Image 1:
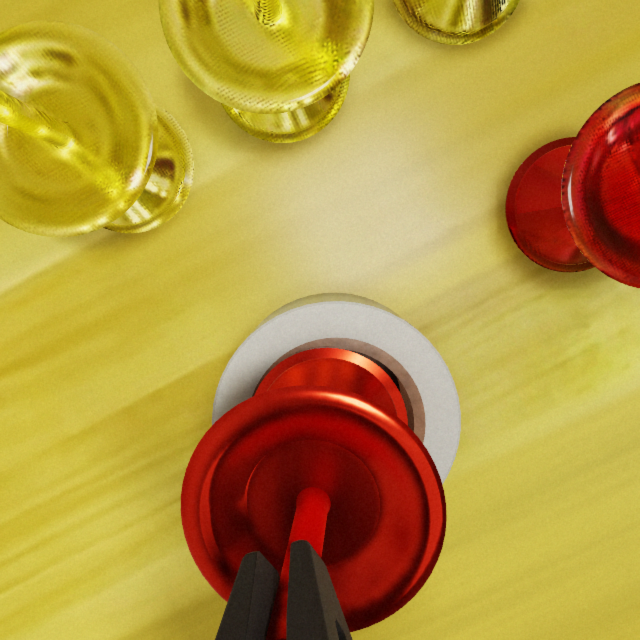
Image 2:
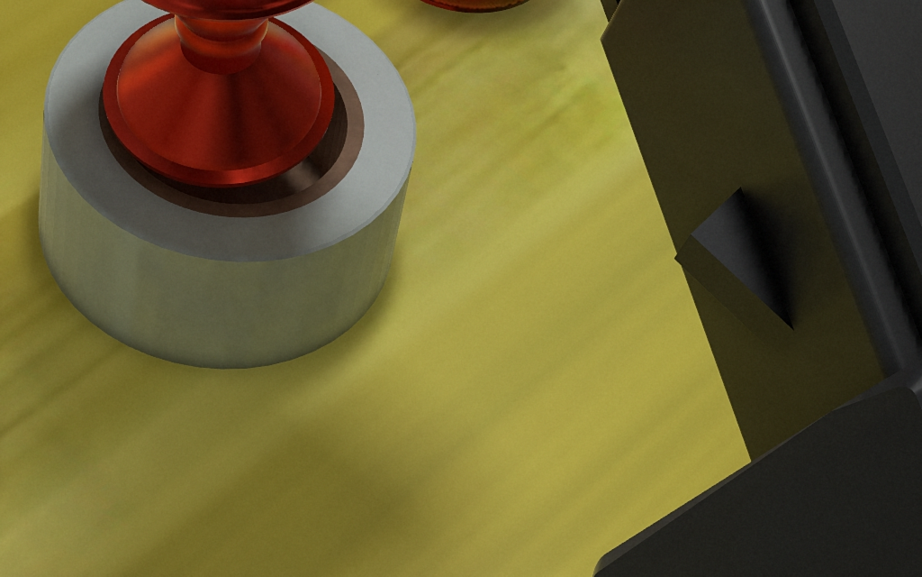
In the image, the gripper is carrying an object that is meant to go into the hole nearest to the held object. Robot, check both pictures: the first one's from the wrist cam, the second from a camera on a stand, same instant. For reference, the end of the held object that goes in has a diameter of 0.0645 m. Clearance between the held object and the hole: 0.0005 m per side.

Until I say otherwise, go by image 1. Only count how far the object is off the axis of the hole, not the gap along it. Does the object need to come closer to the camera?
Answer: No.
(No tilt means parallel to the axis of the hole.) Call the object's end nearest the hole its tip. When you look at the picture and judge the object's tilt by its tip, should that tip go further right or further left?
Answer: The tip should go further left.
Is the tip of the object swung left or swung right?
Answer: It's swung right.
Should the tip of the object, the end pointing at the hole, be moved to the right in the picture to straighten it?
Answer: No
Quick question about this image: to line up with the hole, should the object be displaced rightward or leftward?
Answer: It should be displaced rightward.
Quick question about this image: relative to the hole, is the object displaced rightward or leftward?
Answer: It's displaced leftward.
